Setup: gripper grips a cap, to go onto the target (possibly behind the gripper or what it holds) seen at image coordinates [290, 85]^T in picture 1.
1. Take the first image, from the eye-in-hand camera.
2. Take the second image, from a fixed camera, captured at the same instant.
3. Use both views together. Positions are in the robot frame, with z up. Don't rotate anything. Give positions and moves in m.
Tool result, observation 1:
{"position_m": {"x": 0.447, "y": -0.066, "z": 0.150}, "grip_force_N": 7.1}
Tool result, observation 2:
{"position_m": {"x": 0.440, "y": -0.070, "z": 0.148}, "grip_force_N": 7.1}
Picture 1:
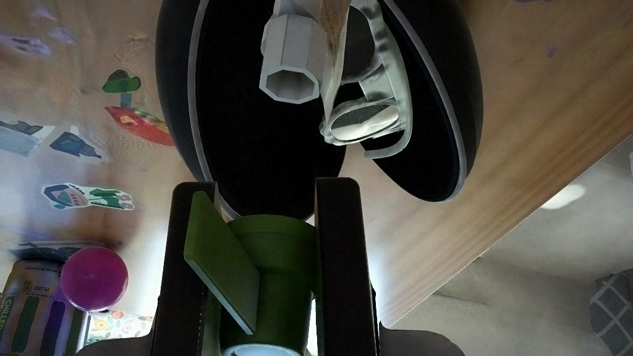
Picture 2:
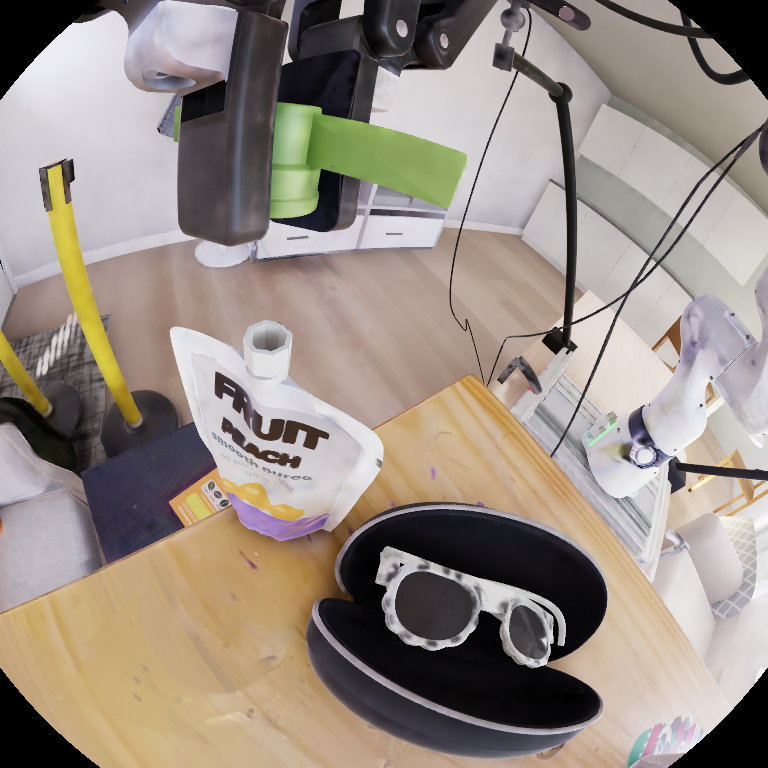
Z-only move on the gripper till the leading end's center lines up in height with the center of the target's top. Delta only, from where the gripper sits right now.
{"x": 0.000, "y": 0.000, "z": -0.033}

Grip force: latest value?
7.1 N

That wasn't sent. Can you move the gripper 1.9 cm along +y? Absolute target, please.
{"x": 0.440, "y": -0.051, "z": 0.148}
